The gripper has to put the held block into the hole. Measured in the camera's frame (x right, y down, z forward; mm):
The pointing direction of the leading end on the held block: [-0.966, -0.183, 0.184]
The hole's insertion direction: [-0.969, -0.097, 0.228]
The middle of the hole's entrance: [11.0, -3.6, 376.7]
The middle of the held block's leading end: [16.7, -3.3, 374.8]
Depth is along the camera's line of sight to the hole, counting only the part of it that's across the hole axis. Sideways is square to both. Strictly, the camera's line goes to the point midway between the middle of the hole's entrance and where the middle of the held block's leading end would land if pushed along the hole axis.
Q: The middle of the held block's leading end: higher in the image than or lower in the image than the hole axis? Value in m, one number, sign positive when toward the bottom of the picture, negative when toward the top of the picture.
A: 0.000
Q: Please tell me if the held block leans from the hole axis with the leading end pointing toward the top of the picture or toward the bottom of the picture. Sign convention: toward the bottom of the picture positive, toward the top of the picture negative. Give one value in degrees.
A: -5
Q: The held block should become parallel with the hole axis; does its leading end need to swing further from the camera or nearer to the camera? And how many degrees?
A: Further, 2 deg
